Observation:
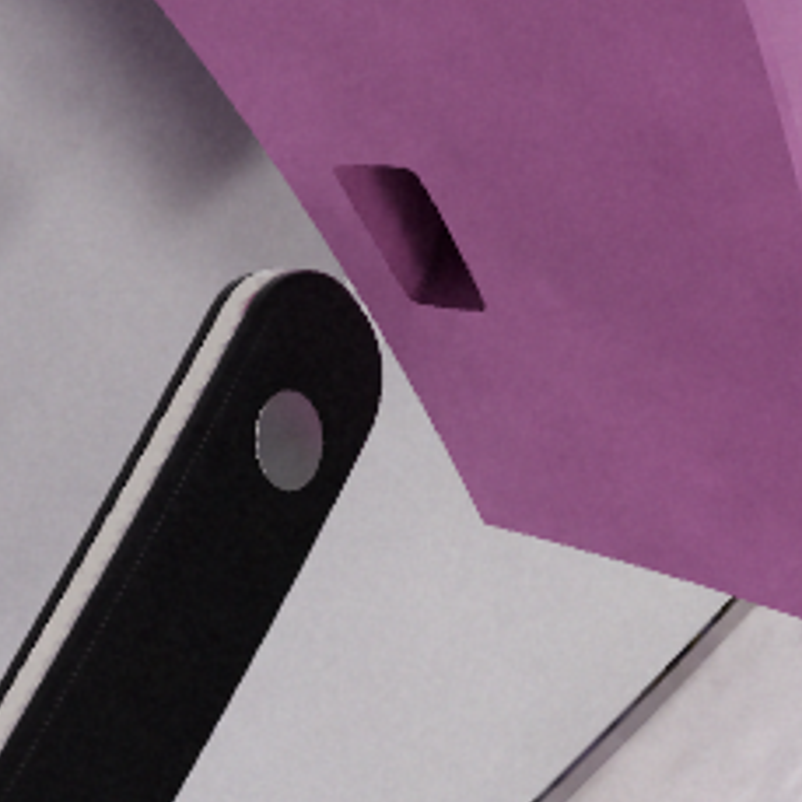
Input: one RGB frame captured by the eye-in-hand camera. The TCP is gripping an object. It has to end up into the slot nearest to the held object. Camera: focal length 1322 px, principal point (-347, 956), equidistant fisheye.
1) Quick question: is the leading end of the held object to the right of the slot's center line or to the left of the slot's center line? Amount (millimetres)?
left, 3.3 mm

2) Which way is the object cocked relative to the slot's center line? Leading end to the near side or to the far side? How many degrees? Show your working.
If it were straight, the object would be seen about 58° from end-on
It's seen about 58° from end-on
Its tail end leans 58 - 58 = 0°
Answer: 0 degrees

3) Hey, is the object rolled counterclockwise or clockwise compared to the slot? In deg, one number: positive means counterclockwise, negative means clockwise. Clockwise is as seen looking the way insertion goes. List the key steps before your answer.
Across its leading end, its midline runs from (297, 252) to (362, 336)
Matched to the slot, that would run from (303, 252) to (356, 335)
So it's rolled about 7° counterclockwise
Answer: +7

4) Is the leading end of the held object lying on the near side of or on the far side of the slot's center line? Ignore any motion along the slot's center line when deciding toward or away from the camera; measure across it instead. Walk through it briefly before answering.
Leading end at (331, 295), slot at (412, 239)
Gap along the axis ≈ 10.1 mm
Pushed straight in, it lands at (382, 192)
Its miss has a component of 26.6 px to the near side
Scale that way ≈ 7.82 px/mm
Offset = 26.6 / 7.82 = 3.4 mm
Answer: near side

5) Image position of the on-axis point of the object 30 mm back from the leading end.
(132, 665)

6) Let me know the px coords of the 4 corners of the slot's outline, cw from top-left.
(326, 164), (414, 166), (491, 314), (409, 303)

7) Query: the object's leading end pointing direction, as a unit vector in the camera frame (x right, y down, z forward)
[0.51, -0.85, -0.14]

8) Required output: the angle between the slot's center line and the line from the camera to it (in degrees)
54 degrees

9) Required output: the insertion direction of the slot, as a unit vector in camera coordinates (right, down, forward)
[0.51, -0.85, -0.13]

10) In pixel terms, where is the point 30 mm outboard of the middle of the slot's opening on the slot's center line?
(244, 572)

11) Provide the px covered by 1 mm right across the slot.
14.2

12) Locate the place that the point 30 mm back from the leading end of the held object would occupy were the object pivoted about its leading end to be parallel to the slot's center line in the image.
(132, 664)
